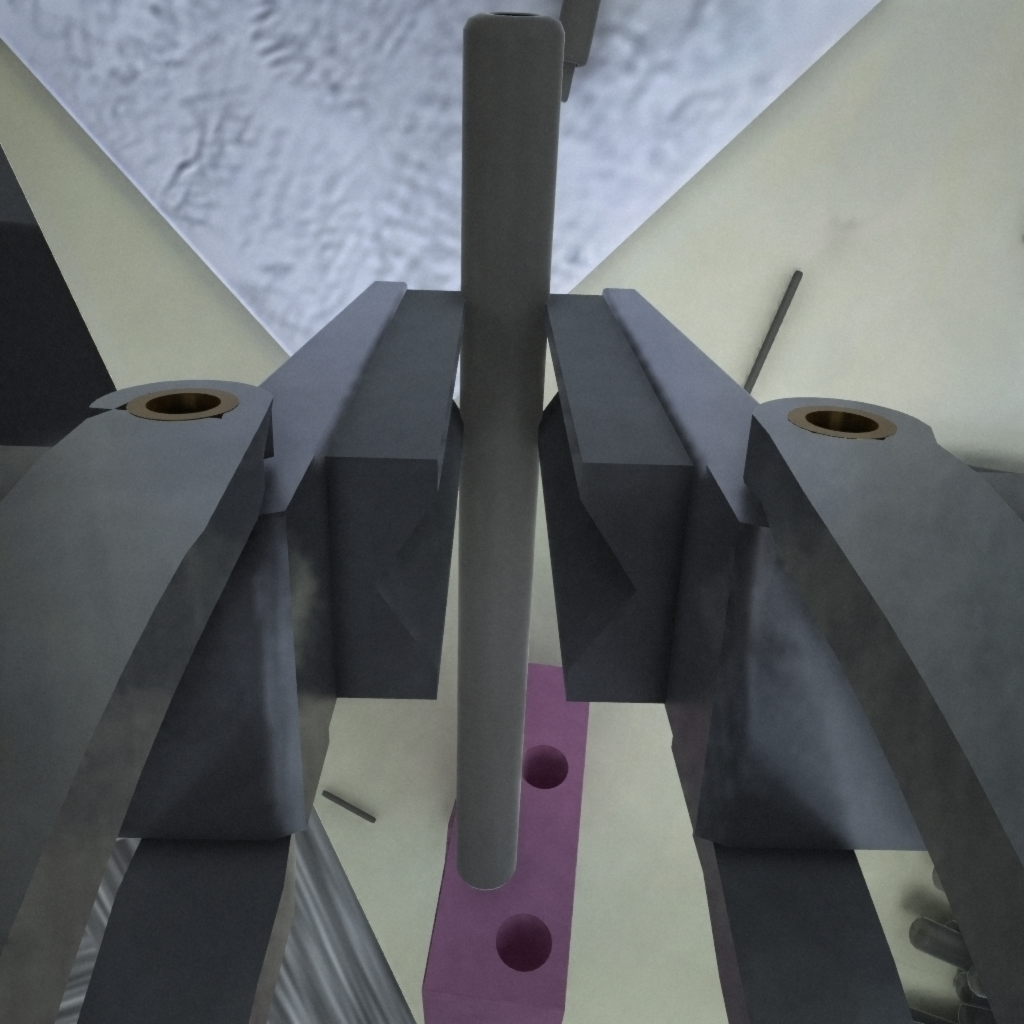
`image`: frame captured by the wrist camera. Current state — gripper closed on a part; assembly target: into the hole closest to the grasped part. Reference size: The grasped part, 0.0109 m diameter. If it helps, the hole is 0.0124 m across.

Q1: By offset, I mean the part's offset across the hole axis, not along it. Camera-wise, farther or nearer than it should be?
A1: Nearer
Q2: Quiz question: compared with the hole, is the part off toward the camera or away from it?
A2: Toward it
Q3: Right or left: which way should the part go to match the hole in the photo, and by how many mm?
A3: Right, 8.8 mm
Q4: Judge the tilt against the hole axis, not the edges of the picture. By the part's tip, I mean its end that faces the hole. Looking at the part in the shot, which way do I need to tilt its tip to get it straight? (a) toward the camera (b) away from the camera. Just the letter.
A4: b
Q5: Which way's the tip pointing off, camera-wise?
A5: Toward the camera.
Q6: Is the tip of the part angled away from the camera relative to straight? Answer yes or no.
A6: no
